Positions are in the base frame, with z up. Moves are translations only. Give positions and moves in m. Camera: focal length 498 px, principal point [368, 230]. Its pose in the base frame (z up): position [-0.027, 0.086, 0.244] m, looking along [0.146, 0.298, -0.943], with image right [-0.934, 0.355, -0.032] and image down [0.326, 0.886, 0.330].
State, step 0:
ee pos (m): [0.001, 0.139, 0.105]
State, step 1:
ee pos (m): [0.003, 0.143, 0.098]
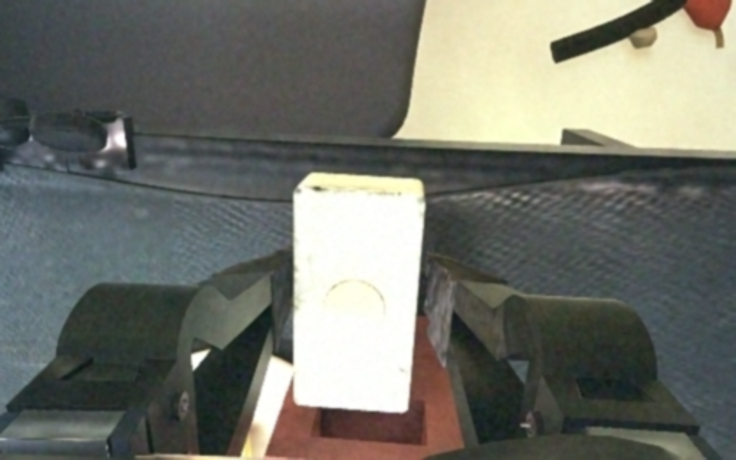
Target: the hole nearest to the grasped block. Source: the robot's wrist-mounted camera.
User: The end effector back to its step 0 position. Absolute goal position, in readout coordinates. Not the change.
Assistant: [0.001, 0.139, 0.105]
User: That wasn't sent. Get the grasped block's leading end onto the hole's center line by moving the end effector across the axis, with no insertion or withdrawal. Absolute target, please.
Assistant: [-0.003, 0.145, 0.096]
